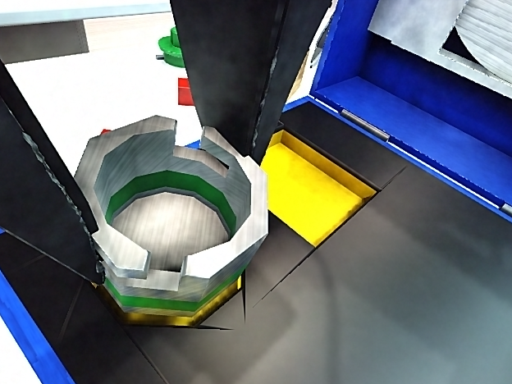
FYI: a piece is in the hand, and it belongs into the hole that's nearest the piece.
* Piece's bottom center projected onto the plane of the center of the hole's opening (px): [171, 254]

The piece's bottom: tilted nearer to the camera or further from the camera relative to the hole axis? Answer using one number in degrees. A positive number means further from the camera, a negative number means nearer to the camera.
11

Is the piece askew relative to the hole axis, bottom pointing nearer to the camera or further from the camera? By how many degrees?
Further, 11°
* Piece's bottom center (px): [170, 245]
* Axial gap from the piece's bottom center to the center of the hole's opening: 5 mm
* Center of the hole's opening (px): [172, 254]
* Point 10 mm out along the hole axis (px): [171, 234]
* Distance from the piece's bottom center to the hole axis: 0 mm
